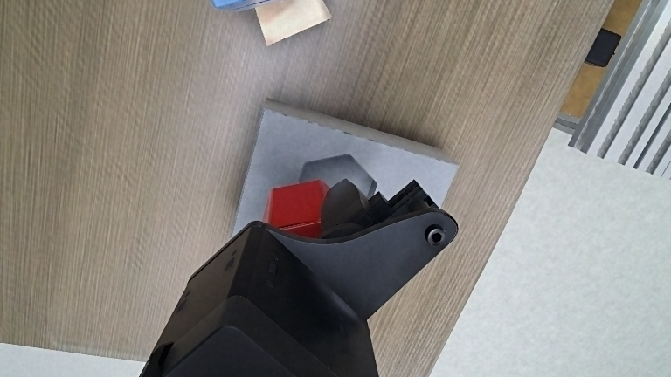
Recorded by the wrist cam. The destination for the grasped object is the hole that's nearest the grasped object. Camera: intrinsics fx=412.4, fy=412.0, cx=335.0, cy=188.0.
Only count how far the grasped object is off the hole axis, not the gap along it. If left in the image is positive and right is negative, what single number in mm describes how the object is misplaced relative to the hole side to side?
+16 mm
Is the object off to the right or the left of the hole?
It's off to the left.
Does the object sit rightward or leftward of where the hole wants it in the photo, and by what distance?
Leftward, 16 mm
